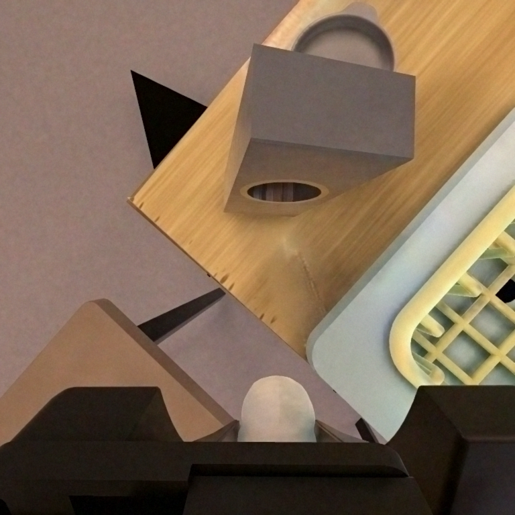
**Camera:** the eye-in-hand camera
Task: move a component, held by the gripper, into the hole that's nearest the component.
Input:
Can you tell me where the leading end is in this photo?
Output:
[279, 379]
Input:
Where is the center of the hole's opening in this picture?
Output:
[283, 193]
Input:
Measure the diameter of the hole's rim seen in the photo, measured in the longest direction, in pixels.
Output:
74
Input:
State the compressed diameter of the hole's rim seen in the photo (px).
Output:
20
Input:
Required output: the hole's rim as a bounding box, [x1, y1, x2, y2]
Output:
[246, 182, 321, 202]
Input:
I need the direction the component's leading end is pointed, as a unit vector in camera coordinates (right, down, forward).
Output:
[0.03, -1.00, 0.00]
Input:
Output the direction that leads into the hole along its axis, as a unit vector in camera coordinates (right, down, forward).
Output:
[0.03, -1.00, 0.02]
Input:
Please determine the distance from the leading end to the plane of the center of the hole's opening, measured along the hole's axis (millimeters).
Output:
97
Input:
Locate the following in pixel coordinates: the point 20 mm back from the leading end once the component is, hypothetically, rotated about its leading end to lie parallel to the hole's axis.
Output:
[278, 418]
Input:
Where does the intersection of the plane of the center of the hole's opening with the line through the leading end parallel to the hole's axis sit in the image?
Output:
[284, 191]
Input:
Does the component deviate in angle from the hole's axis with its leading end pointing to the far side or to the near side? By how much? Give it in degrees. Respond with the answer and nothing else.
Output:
1° to the near side
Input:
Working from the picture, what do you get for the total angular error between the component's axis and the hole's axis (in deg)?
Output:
1
